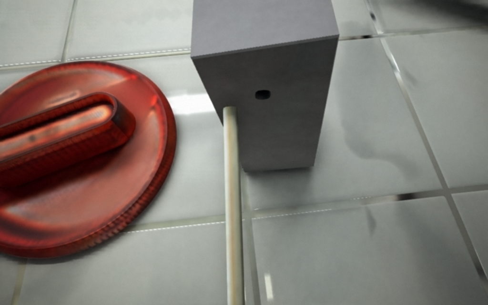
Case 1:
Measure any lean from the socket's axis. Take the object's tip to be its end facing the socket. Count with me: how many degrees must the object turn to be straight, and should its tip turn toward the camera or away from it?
4 degrees, away from the camera.
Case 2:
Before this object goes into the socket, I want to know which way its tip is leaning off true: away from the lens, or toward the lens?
Toward the lens
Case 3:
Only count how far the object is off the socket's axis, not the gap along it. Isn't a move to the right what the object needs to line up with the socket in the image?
Yes
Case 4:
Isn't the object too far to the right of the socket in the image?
No
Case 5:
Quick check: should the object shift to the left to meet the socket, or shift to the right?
It should shift to the right.
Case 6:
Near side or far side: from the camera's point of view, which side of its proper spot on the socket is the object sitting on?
Near side
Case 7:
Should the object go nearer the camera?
No
